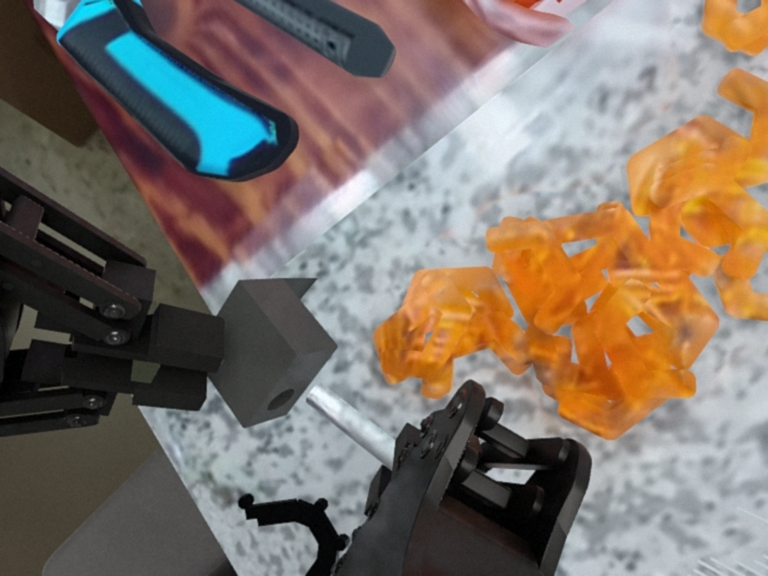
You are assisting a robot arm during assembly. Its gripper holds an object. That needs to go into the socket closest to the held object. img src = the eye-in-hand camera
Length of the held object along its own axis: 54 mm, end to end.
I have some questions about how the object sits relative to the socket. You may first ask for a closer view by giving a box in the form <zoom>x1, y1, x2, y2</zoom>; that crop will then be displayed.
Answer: <zoom>220, 340, 400, 520</zoom>
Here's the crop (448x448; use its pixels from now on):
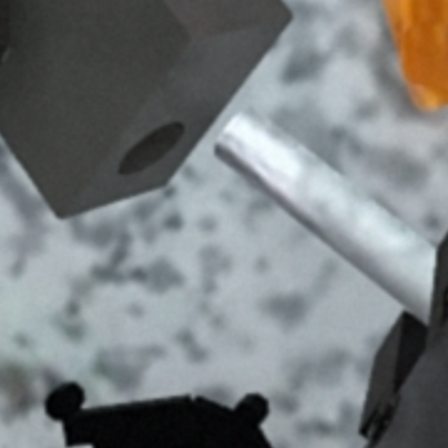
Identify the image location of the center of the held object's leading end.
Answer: (234, 131)
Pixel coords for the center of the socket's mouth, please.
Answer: (151, 148)
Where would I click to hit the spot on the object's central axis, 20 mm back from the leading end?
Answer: (353, 225)
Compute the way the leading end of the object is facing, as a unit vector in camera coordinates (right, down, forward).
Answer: [-0.78, -0.53, 0.32]
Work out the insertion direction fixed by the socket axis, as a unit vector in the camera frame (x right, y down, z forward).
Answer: [-0.62, -0.68, 0.38]
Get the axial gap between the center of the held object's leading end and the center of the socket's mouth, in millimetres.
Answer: 5.3
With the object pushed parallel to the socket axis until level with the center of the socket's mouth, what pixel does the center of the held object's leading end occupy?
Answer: (210, 101)
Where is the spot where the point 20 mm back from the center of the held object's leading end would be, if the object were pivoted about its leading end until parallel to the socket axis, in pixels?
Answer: (327, 252)
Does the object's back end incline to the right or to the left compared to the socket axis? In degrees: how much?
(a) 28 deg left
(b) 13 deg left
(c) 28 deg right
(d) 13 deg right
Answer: d
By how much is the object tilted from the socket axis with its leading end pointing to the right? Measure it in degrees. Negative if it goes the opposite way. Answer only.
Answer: -13
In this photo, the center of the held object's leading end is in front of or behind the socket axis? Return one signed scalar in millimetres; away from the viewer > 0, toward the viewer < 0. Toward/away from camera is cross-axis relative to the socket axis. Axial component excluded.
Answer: -0.5
